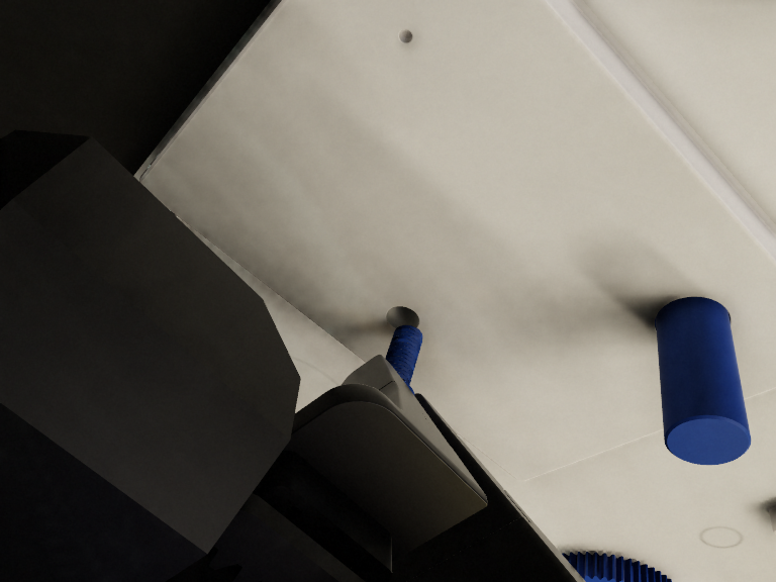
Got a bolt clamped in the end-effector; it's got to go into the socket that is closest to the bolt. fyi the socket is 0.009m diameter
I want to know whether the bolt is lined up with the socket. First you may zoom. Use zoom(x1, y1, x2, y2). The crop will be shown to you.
zoom(350, 280, 460, 390)
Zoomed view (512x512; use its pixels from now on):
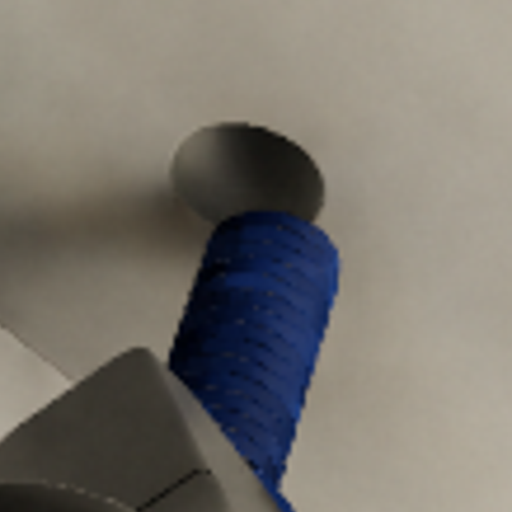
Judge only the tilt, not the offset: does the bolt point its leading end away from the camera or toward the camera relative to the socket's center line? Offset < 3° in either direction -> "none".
none
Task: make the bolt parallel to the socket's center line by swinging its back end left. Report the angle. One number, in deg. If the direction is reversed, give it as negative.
-1
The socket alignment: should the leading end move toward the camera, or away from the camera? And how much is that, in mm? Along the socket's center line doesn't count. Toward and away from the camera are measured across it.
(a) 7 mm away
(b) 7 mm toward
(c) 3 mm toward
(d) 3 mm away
c
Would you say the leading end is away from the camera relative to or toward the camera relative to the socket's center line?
away
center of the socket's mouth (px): [246, 182]
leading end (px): [274, 259]
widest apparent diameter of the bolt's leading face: 138 px
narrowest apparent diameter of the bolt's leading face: 95 px
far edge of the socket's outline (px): [232, 233]
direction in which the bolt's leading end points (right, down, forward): [0.24, -0.64, 0.73]
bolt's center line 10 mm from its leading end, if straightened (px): [238, 383]
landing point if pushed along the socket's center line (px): [284, 224]
